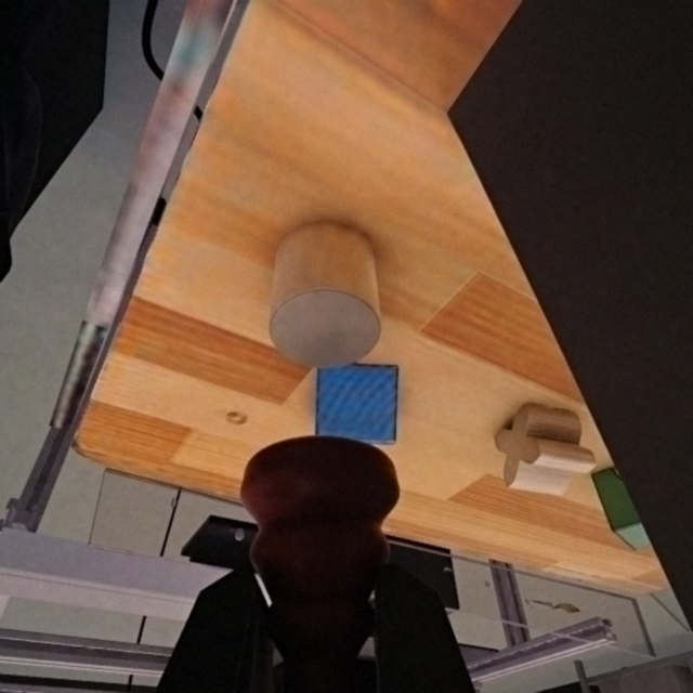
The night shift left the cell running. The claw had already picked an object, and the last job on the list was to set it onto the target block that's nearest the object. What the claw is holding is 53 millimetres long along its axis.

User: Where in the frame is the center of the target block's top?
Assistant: (325, 333)
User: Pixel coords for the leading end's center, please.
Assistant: (320, 459)
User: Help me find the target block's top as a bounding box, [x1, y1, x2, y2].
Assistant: [268, 290, 381, 370]
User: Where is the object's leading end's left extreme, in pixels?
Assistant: (251, 460)
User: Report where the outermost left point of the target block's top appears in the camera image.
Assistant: (268, 333)
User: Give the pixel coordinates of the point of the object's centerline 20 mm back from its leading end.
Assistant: (320, 555)
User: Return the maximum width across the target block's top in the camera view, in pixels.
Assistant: 113
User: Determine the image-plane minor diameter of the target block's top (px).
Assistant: 80
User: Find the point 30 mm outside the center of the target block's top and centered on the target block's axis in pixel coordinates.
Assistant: (325, 433)
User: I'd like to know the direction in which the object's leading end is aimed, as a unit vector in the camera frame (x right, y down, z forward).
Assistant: [-0.03, -0.82, 0.57]
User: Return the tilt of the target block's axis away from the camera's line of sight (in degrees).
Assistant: 45
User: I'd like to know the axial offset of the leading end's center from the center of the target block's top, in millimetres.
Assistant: 32.2
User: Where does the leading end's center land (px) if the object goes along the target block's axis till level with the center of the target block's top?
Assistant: (321, 352)
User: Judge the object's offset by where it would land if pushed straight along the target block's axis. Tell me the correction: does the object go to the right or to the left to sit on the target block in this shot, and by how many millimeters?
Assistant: To the right, 0.9 millimeters
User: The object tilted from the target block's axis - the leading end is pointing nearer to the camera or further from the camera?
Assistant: Nearer
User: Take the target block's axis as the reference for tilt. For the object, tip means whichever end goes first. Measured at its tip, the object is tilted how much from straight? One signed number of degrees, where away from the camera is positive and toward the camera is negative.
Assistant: -9°
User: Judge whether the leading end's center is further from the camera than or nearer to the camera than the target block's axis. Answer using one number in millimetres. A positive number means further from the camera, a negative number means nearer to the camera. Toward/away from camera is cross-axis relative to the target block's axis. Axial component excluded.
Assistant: 7.0
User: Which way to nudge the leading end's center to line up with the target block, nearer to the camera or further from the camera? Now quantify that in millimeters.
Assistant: 7.0 mm nearer
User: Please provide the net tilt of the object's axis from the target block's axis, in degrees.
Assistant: 9
